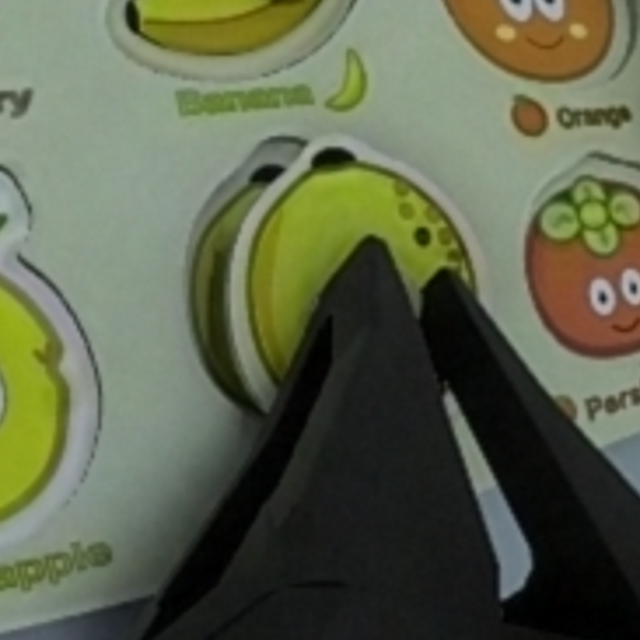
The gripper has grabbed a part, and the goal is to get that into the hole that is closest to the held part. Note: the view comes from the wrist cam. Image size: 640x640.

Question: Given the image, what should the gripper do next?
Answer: Swing the part's tail end 3° up in the image and 3° farther from the camera, pivoting on its leading end. Move the part 5 mm up in the image and 3 mm closer to the camera. Then guide it straight in.
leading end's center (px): (360, 305)
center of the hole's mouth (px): (317, 294)
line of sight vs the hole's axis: 25°
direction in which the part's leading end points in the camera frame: [-0.44, 0.20, 0.88]
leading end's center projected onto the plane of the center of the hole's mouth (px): (339, 313)
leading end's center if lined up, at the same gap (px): (337, 285)
